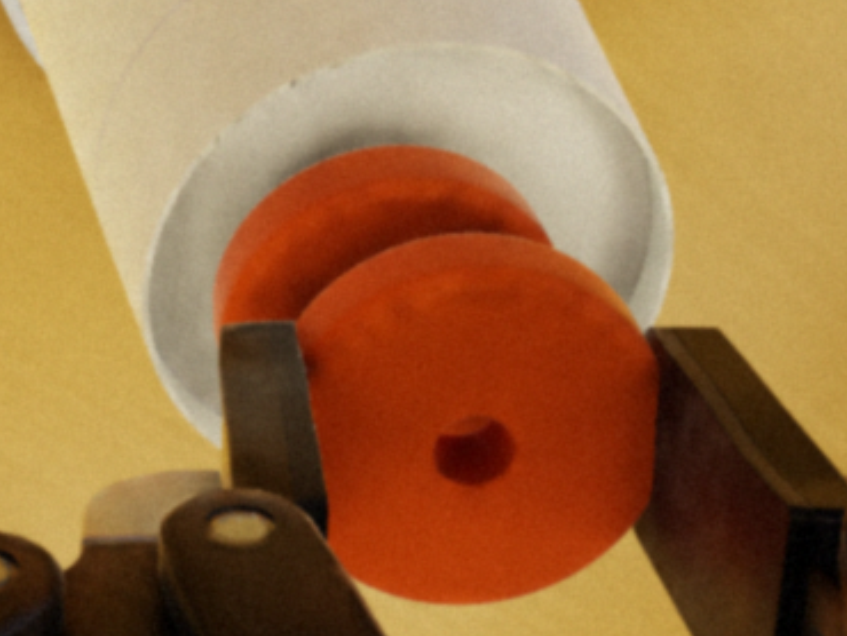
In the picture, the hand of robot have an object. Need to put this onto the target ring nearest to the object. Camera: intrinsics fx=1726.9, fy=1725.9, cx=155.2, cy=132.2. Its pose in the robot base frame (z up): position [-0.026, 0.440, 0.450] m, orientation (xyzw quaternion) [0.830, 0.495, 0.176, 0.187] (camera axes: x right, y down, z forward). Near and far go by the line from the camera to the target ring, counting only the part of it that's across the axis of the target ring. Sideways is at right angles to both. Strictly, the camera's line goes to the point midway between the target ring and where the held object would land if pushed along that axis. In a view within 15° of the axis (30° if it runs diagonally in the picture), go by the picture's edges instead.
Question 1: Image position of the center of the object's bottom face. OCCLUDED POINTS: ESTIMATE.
(456, 395)
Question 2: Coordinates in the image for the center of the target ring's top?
(399, 339)
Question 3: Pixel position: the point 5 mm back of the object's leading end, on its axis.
(465, 423)
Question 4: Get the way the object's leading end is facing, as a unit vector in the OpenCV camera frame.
[-0.01, -0.40, 0.92]
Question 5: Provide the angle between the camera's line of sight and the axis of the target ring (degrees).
39°
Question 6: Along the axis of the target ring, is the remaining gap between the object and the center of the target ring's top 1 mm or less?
No
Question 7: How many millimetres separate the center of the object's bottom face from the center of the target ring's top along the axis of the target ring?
11.9 mm
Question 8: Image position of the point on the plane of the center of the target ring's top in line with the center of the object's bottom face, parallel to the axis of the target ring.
(427, 325)
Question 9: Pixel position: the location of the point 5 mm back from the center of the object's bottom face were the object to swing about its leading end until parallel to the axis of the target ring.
(469, 427)
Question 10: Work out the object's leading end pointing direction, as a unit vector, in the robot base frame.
[0.13, 0.04, -0.99]
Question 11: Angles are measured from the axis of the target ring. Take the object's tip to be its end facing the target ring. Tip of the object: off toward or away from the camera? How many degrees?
Away, 7°
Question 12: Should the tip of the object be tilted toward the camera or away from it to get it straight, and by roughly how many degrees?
Toward the camera, 7°
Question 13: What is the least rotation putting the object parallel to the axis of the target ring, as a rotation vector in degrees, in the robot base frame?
[-2, 7, 0]
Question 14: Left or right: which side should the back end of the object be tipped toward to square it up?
Right
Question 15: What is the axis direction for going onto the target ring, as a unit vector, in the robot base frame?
[0.00, 0.00, -1.00]
